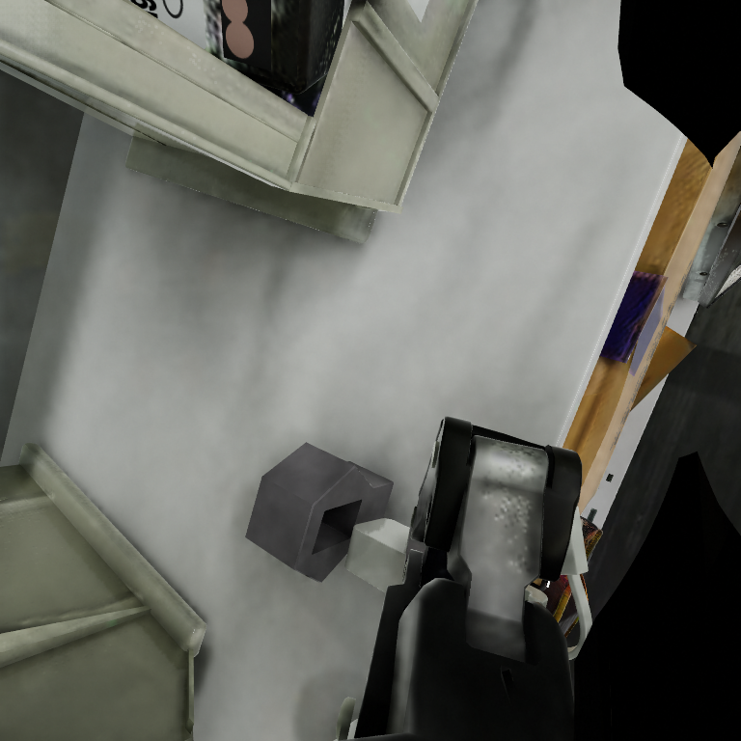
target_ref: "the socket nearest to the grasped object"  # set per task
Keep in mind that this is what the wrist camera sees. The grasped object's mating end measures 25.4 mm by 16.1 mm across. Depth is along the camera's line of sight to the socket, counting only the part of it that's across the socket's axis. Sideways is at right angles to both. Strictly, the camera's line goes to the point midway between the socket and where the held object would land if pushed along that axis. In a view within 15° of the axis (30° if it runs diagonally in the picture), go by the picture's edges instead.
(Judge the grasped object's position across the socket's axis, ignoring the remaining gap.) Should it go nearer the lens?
Yes
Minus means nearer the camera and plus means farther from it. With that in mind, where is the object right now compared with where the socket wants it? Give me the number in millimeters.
+13 mm
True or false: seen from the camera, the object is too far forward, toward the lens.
False
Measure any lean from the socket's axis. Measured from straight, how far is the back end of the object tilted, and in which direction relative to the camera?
9°, toward the camera
